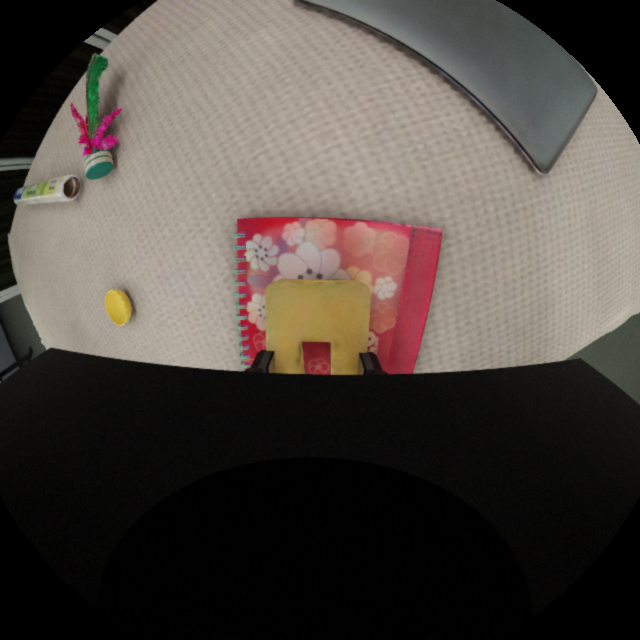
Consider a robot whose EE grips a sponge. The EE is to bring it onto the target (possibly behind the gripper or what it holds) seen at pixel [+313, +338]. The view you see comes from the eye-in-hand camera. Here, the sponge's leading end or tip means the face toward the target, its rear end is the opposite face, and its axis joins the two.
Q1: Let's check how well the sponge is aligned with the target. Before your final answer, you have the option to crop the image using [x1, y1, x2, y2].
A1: [170, 160, 520, 510]
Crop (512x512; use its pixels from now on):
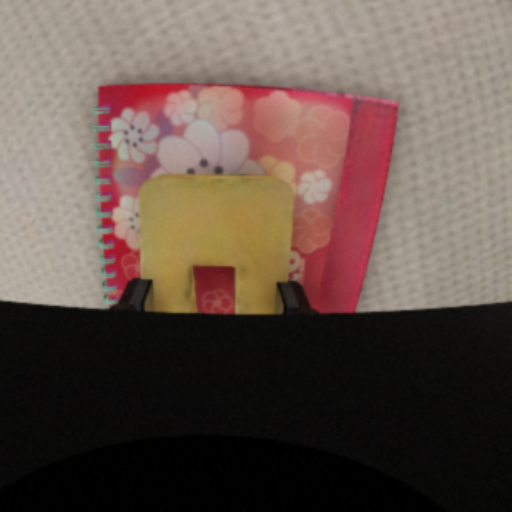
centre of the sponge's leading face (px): [215, 277]
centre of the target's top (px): [210, 260]
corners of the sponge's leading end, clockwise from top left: [149, 173], [284, 175], [272, 364], [156, 362]
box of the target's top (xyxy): [97, 83, 353, 391]
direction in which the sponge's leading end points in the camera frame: [0.00, -0.21, 0.98]
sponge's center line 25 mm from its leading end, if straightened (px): [208, 302]
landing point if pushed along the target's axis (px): [221, 256]

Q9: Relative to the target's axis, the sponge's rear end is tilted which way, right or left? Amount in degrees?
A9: right, 5°

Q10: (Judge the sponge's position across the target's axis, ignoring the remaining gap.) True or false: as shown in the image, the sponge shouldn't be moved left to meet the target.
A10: False

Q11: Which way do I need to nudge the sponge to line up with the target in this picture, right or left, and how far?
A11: Left, 5.9 mm

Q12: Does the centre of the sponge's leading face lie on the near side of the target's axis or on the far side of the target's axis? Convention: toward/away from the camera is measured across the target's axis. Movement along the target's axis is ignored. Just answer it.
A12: near side

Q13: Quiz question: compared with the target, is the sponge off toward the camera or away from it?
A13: Toward it

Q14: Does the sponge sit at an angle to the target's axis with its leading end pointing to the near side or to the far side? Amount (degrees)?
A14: far side, 12°

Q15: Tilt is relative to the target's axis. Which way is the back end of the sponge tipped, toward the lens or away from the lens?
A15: Toward the lens

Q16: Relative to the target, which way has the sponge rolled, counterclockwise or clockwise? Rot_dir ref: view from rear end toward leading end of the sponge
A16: counterclockwise

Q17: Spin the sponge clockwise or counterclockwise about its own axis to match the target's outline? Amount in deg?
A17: clockwise, 3°
